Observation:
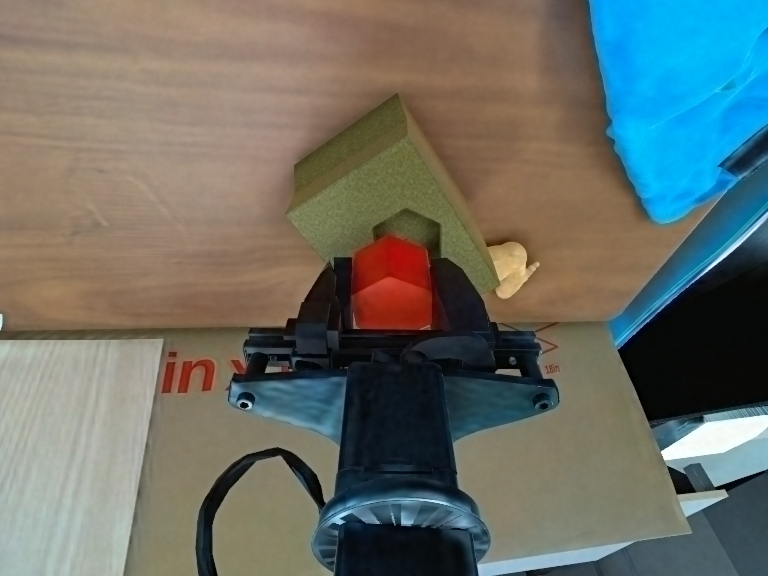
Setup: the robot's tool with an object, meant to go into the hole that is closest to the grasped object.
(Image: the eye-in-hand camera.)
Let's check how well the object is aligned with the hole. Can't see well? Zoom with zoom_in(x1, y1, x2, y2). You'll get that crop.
zoom_in(280, 170, 450, 340)
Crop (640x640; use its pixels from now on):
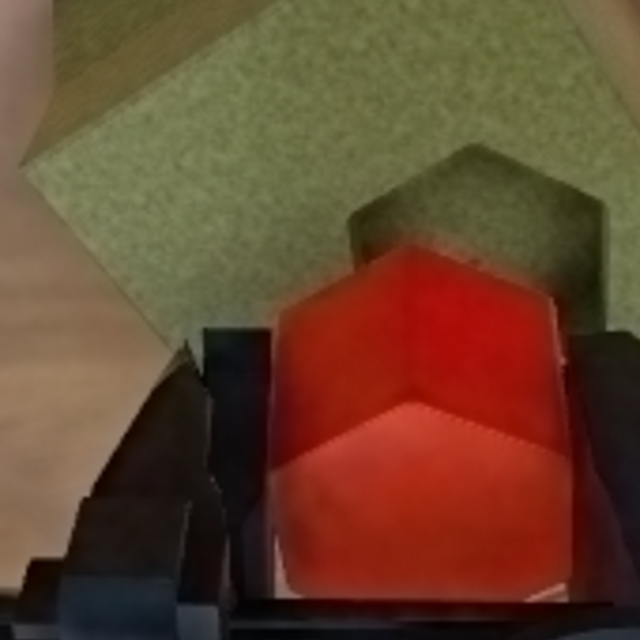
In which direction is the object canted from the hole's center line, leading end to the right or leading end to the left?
left
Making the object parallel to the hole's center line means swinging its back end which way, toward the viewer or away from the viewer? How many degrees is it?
toward, 7.9°
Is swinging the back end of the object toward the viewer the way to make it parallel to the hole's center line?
yes
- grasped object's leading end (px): [418, 364]
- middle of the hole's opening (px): [480, 275]
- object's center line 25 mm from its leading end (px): [421, 519]
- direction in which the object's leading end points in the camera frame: [0.00, -0.68, 0.74]
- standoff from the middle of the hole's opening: 20.6 mm
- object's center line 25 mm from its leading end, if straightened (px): [415, 494]
